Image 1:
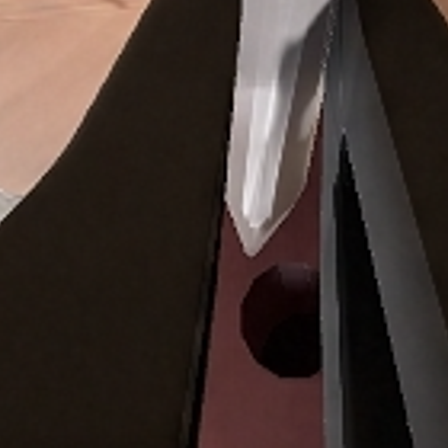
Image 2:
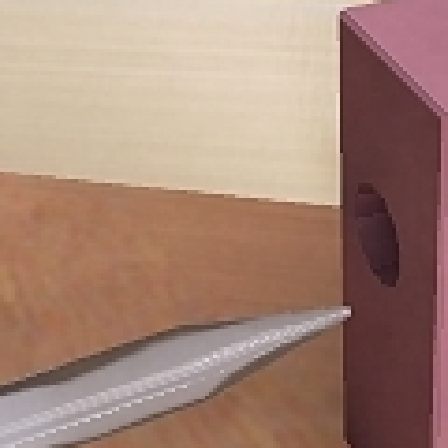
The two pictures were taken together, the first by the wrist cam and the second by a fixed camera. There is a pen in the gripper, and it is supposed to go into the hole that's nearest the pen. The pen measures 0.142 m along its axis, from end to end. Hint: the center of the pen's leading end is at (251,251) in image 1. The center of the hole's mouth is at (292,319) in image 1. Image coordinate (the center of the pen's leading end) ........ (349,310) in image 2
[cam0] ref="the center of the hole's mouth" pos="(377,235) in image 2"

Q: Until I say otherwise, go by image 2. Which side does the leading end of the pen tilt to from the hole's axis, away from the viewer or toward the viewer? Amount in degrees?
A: 14 degrees toward
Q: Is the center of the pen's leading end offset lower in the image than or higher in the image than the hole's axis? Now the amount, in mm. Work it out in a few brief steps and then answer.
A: Leading end at (349,310), hole at (377,235)
Gap along the axis ≈ 4.7 mm
Pushed straight in, it lands at (393,297)
Its miss has a component of 64.5 px toward the bottom of the picture
Scale that way ≈ 10.21 px/mm
Offset = 64.5 / 10.21 = 6.3 mm
So: 6.3 mm lower
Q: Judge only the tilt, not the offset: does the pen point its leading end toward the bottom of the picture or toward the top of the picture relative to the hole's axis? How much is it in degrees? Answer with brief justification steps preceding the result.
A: Leading end at (349,310)
20 mm back along its center line: (153,377)
If it were straight, that would be at (154,368)
The difference has a component of 10.3 px toward the bottom of the picture
At about 10.6 px/mm, that's 10.3 / 10.6 = 1.0 mm
Its tail end leans asin(1.0 / 20) = 3° that way, so its leading end points toward the top of the picture
So: 3 degrees up
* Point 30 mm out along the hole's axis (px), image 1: (270,242)
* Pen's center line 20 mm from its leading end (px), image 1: (264,151)
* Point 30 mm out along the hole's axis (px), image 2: (81,317)
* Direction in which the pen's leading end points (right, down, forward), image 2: [0.95, -0.32, 0.07]
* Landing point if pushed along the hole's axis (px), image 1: (255,263)
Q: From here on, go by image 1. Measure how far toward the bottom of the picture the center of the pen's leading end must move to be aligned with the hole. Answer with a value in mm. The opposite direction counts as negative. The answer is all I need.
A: 5.3
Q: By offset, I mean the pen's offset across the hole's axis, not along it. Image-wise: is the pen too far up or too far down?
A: Too far up
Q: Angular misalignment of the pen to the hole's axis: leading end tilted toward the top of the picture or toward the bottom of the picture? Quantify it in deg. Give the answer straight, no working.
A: 11 degrees down
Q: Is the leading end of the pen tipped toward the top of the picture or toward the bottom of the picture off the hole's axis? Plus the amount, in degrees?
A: 11 degrees down
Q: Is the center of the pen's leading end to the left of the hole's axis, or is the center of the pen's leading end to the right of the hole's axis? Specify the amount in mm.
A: 3.5 mm left
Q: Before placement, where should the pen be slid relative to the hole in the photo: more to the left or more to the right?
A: It should be slid more to the right.
